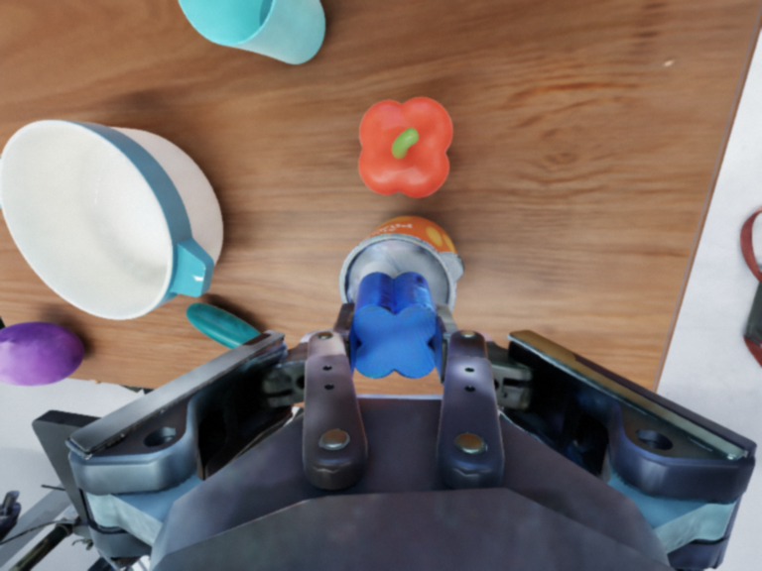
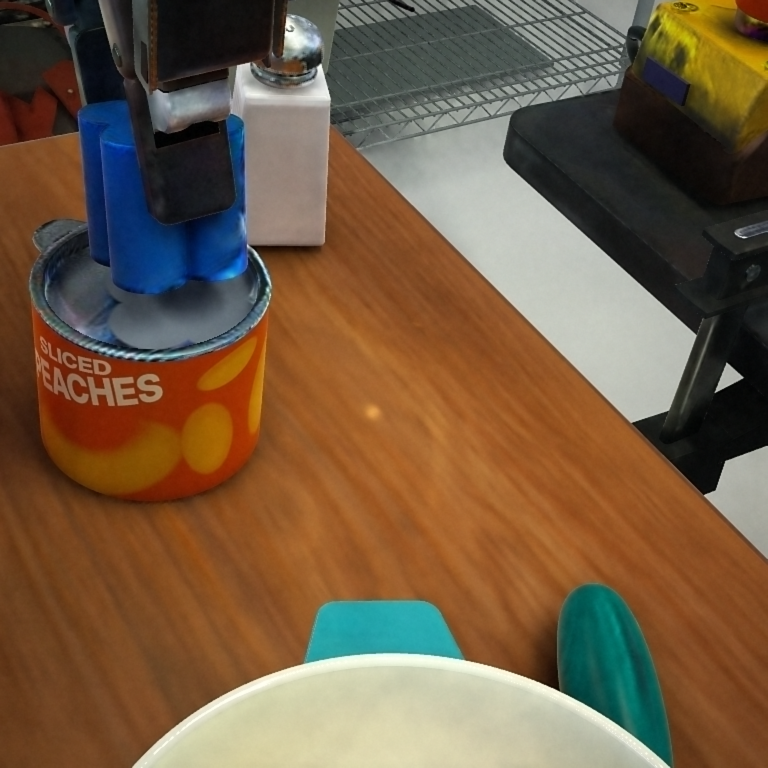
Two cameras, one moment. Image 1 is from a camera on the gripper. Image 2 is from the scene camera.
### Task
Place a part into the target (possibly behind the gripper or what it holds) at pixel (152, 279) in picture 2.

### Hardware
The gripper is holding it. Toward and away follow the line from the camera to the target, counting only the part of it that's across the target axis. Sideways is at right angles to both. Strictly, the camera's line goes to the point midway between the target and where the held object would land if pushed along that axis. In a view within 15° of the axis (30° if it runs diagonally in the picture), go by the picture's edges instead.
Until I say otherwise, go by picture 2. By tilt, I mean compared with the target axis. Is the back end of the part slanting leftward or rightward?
It slants leftward.

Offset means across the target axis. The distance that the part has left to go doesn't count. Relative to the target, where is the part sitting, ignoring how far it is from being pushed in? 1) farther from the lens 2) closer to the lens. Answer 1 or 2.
1

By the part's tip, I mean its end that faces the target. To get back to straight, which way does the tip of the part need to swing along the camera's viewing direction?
Away from the camera

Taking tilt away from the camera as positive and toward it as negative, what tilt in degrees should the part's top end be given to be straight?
-11°

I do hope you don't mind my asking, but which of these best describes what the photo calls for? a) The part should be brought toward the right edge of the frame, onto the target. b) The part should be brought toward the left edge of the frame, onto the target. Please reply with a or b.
b
